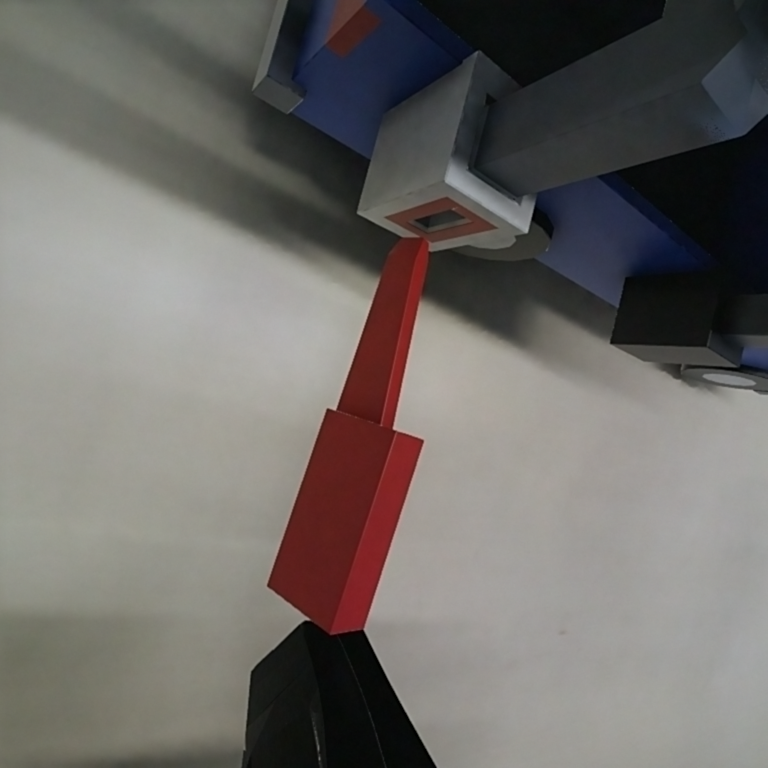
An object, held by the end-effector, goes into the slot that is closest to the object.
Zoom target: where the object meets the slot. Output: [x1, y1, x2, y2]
[300, 140, 540, 380]
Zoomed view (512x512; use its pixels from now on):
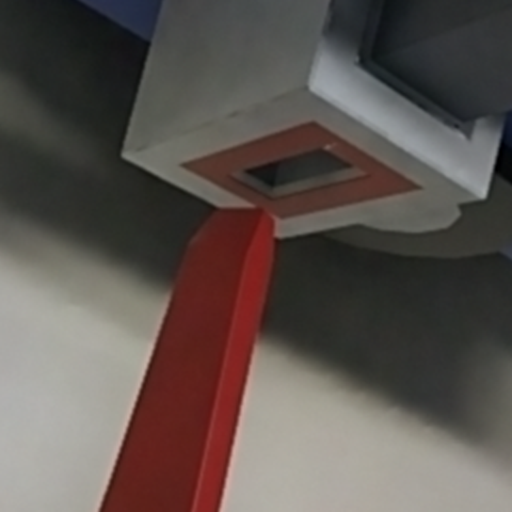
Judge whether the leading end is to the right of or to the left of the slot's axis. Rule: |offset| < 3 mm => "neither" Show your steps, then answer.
Leading end at (245, 212), slot at (296, 174)
Gap along the axis ≈ 5.8 mm
Pushed straight in, it lands at (261, 153)
Its miss has a component of 38.9 px to the left
Scale that way ≈ 10.58 px/mm
Offset = 38.9 / 10.58 = 3.7 mm
=> left
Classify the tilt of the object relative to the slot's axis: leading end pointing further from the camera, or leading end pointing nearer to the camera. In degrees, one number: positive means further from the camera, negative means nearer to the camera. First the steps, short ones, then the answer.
If it were straight, the object would be seen about 71° from end-on
It's seen about 69° from end-on
Its rear end leans 71 - 69 = 2° nearer to the camera, so its leading end points further from the camera
=> 2
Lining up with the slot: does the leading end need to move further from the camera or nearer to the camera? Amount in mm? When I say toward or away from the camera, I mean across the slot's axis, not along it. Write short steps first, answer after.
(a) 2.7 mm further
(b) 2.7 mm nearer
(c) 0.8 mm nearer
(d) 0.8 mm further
Leading end at (245, 212), slot at (296, 174)
Gap along the axis ≈ 5.8 mm
Pushed straight in, it lands at (261, 153)
Its miss has a component of 11.3 px nearer to the camera
Scale that way ≈ 4.14 px/mm
Offset = 11.3 / 4.14 = 2.7 mm
=> a
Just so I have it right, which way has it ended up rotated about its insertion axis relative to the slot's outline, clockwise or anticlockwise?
Clockwise
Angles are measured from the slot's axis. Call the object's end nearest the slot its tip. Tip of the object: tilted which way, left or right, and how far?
3° to the right
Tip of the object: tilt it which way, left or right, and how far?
3° to the left
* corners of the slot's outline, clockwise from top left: (234, 174), (323, 151), (362, 175), (272, 195)
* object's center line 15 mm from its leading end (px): (195, 363)
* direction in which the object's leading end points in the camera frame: [0.31, -0.95, 0.08]
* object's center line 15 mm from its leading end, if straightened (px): (202, 366)
